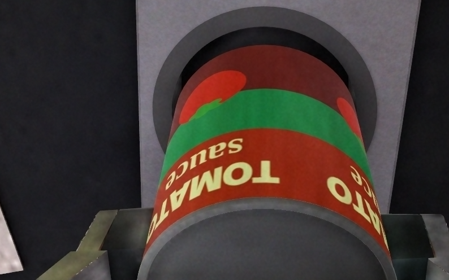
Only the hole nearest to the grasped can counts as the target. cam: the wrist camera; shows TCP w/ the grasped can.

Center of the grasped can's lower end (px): [264, 125]
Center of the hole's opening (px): [263, 115]
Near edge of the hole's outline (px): [265, 26]
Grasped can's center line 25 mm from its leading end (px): [264, 168]
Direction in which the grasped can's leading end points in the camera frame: [0.07, -0.51, 0.86]
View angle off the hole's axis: 25°
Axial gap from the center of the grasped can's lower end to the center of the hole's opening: 8.4 mm
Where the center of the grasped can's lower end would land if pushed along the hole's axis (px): [264, 115]
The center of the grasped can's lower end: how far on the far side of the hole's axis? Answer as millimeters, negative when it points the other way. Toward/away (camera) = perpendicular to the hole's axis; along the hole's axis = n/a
0.0
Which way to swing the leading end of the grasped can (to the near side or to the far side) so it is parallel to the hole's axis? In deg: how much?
8° to the far side
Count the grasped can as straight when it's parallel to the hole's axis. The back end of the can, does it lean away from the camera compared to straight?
Yes
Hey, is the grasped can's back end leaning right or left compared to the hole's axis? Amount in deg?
1° right
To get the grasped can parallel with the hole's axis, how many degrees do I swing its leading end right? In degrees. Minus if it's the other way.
1
